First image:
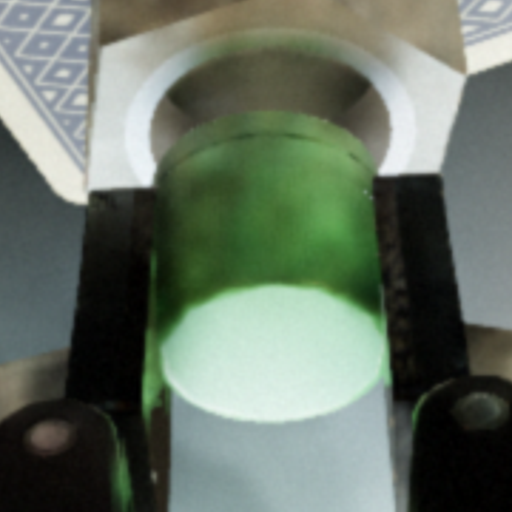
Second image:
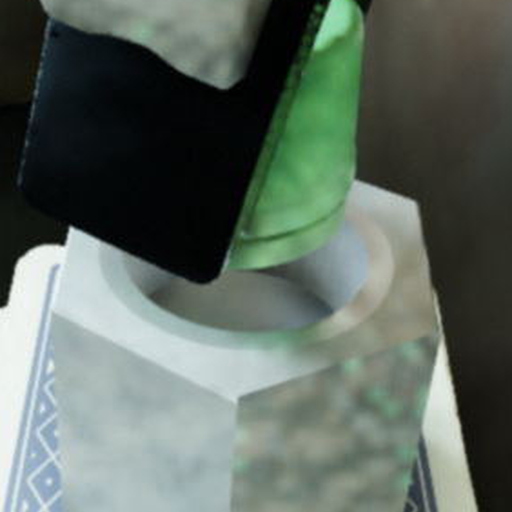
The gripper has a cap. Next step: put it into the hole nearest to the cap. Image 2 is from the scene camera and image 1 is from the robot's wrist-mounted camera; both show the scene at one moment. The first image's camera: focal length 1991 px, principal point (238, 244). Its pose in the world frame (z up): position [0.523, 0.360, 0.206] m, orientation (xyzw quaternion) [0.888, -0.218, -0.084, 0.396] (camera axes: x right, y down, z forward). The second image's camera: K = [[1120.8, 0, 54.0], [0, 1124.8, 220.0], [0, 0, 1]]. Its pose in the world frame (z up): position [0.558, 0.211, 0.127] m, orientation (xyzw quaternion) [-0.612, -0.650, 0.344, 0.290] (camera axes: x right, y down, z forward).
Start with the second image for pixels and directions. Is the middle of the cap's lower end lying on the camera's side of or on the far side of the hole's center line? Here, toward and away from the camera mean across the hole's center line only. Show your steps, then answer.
The second image: leading end at (227, 200), hole at (243, 250)
The first image: leading end at (266, 189), hole at (270, 137)
Let g be the gap along the axis, d the offset away from the second image's camera, and s the offset to the right in the second image
s ≈ -2.1 mm
In the second image it looks 5.3 mm out along the axis: 0.79 g + 0.61 d + 0.01 s = 5.3
In the first image it looks -0.7 mm across the axis (right is positive): -0.94 d - 0.33 s = -0.7
Solving: g = 5.6 mm, d = 1.5 mm
So: Far side
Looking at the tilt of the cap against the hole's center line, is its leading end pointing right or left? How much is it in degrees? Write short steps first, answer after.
Leading end at (227, 200)
10 mm back along its center line: (229, 119)
If it were straight, that would be at (232, 120)
The difference has a component of 3.1 px left
At about 9.81 px/mm, that's 3.1 / 9.81 = 0.3 mm
Its back end leans asin(0.3 / 10) = 2° that way, so its leading end points right
So: Right, 2°
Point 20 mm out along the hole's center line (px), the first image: (276, 274)
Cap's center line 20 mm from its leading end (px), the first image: (272, 335)
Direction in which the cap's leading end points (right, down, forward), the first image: [-0.02, -0.76, 0.65]
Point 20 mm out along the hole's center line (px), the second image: (254, 91)
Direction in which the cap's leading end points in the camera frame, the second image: [0.07, 0.81, 0.58]
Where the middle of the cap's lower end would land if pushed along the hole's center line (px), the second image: (225, 240)
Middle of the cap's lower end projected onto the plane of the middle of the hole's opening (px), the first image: (264, 153)
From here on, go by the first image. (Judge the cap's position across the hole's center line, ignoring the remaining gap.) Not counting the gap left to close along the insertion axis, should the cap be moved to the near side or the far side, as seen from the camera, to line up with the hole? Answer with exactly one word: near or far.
near
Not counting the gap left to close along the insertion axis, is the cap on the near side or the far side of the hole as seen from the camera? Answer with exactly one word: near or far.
far
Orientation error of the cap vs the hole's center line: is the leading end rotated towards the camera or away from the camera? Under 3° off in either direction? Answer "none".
none
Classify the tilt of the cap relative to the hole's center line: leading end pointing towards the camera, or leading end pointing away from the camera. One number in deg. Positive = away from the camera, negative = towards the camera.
-2
